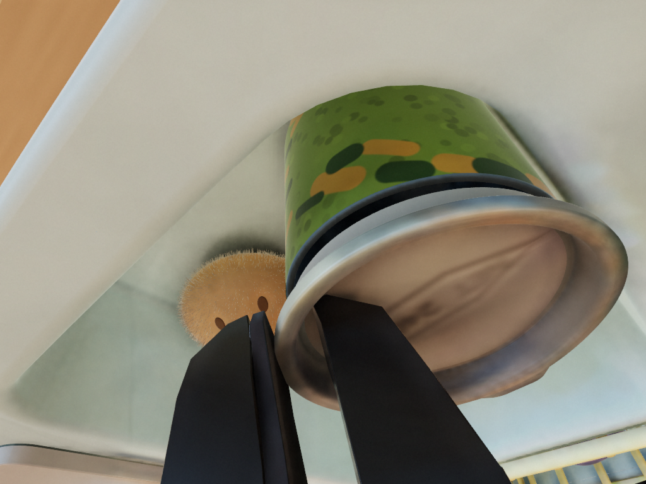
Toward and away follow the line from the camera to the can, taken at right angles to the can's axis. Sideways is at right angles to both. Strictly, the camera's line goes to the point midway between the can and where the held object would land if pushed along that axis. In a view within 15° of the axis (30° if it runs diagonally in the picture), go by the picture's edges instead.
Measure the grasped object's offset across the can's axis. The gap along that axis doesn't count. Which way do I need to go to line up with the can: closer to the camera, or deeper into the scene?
Deeper into the scene.

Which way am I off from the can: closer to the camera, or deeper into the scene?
Closer to the camera.

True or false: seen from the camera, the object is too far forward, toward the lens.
True

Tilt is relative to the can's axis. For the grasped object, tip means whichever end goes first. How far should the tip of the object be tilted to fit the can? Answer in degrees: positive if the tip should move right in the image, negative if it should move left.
+4°
